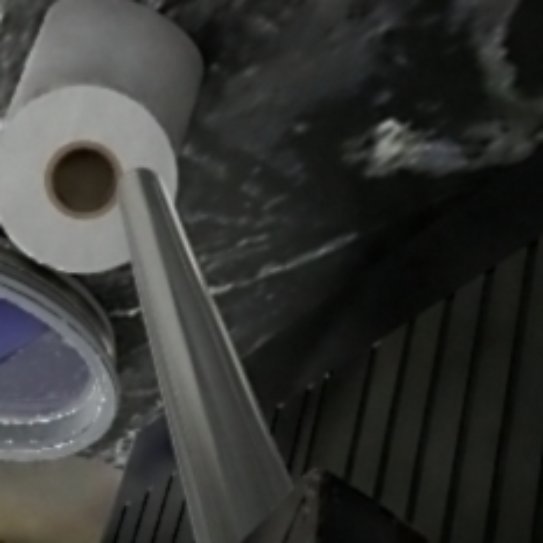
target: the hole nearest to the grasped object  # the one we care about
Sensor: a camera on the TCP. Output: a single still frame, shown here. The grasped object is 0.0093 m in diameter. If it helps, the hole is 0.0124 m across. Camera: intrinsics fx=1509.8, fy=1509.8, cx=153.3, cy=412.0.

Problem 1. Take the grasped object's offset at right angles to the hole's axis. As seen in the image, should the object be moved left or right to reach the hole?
Left

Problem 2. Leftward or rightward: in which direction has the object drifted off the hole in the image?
Rightward

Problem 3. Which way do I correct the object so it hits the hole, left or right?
left

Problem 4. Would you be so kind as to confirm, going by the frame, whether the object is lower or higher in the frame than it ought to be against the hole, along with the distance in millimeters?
Lower, 1.1 mm

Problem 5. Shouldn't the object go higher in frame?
Yes

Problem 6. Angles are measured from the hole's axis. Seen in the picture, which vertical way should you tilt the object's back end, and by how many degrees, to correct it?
Up, 2°
